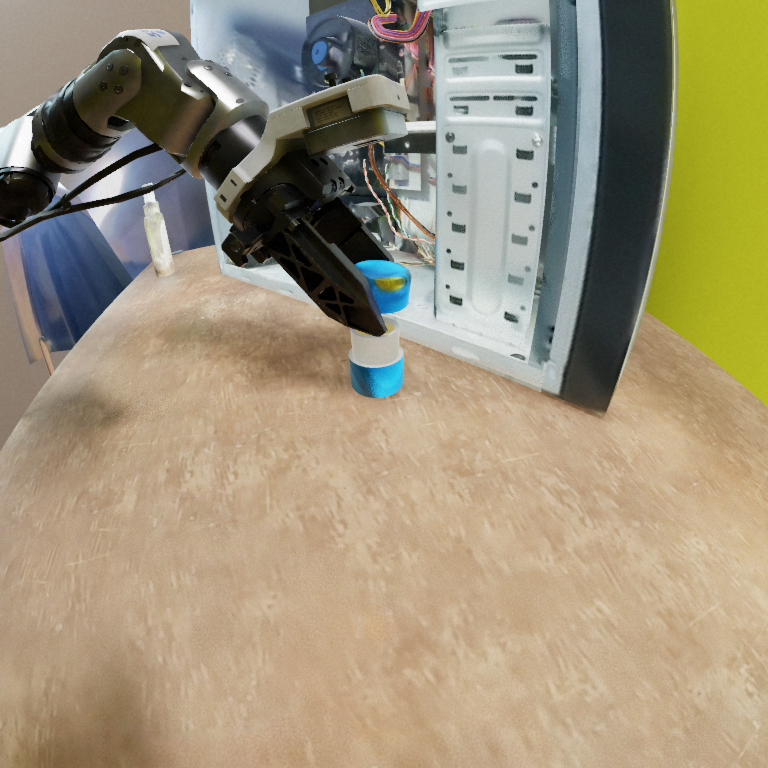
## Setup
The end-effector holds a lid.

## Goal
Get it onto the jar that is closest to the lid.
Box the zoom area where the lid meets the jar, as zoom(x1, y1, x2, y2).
zoom(290, 240, 420, 370)
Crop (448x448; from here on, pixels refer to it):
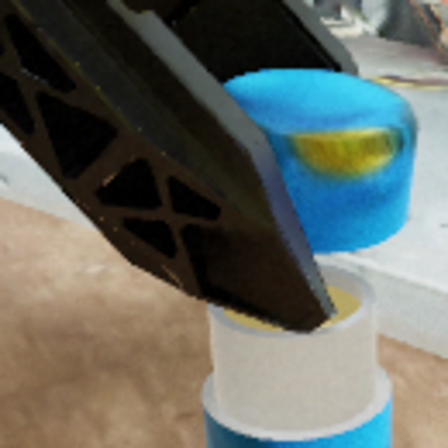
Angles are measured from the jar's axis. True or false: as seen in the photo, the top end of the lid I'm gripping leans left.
False
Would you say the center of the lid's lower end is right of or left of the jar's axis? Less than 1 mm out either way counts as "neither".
Right
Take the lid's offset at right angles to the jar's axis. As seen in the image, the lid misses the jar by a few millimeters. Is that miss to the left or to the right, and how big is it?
To the right, 2.8 mm
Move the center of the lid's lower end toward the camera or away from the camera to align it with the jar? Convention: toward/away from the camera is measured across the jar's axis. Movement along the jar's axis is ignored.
Toward
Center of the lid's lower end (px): [305, 208]
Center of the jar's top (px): [291, 298]
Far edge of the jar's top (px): [290, 261]
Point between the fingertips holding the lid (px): [358, 277]
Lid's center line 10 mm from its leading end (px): [310, 152]
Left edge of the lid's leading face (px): [202, 203]
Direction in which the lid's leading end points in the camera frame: [-0.09, 0.79, 0.61]
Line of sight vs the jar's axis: 63 degrees
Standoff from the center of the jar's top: 11.7 mm
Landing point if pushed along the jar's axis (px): [307, 273]
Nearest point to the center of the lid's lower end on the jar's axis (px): [288, 231]
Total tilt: 7 degrees
